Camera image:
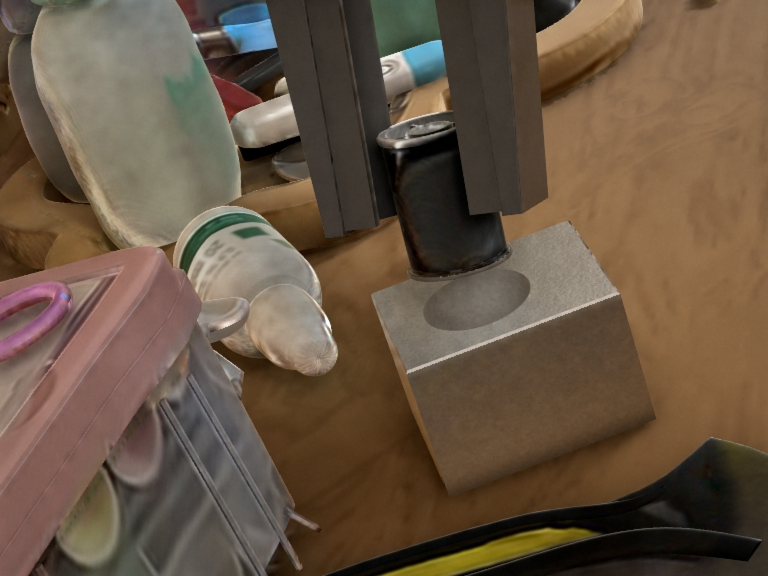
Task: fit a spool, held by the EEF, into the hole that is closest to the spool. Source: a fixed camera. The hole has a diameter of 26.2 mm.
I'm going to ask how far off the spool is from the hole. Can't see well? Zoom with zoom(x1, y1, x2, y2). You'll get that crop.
zoom(360, 60, 680, 380)
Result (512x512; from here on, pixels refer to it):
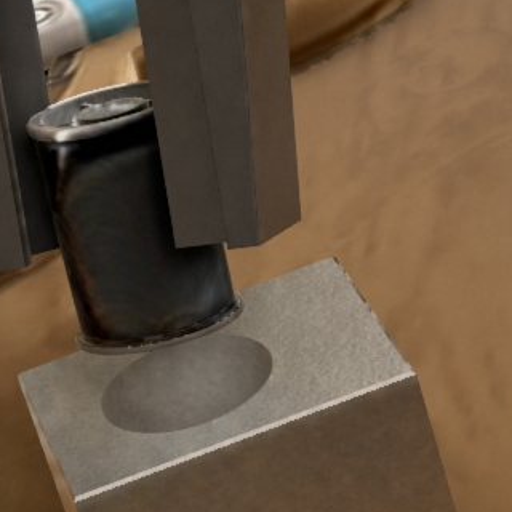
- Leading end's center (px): (160, 324)
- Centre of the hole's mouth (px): (186, 382)
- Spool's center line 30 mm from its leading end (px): (114, 128)
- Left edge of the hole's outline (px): (101, 410)
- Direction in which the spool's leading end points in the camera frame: [0.23, 0.93, 0.28]

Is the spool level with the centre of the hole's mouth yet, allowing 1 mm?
No
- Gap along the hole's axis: 10.8 mm
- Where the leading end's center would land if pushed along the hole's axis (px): (180, 386)
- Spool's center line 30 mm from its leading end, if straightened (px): (102, 145)

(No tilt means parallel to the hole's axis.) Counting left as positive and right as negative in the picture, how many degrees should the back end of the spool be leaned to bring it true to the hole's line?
5°

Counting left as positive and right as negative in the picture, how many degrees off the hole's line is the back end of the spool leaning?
-5°

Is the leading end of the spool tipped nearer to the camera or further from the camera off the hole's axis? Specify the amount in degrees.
Nearer, 12°
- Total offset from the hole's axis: 1.0 mm
